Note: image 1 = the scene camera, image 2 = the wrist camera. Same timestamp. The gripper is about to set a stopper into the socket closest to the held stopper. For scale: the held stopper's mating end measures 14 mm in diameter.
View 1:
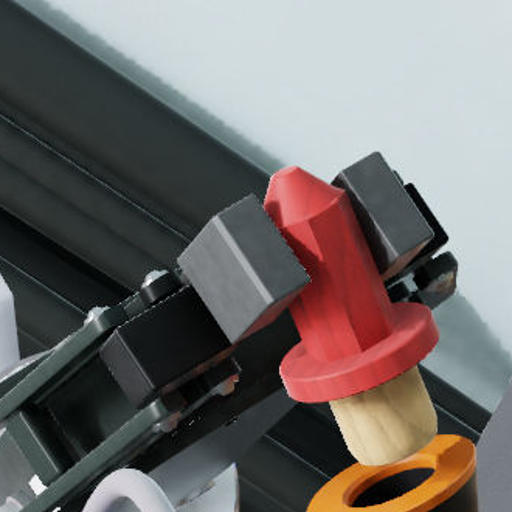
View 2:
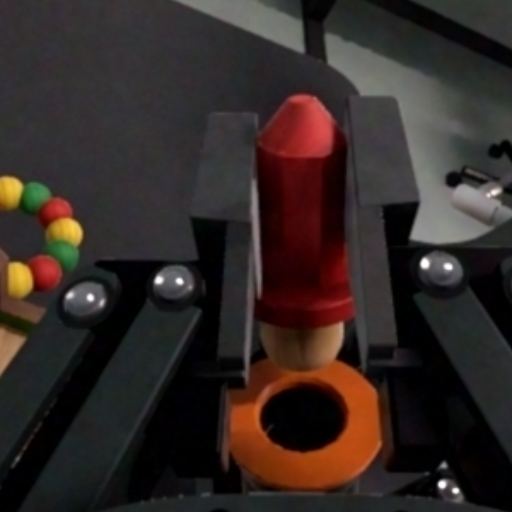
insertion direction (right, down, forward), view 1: [0.38, 0.86, 0.34]
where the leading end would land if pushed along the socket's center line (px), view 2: x=300, y=376
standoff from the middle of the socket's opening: 7.1 mm
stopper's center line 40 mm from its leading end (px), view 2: x=302, y=134
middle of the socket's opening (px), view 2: x=301, y=411
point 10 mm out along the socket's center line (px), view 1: x=365, y=423
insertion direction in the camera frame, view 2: [0.00, 0.89, 0.45]
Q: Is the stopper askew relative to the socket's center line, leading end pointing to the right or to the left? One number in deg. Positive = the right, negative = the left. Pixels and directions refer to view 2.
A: +0.8
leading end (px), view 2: x=301, y=346
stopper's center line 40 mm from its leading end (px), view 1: x=298, y=205
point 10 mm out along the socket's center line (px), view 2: x=302, y=367
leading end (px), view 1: x=398, y=446
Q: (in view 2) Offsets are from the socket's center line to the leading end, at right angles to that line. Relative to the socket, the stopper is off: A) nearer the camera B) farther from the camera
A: B
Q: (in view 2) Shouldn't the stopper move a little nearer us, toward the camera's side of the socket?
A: Yes
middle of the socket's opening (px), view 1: x=390, y=480
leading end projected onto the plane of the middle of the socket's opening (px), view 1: x=416, y=486
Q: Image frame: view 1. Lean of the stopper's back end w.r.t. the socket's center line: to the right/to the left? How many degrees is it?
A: right, 1.1°
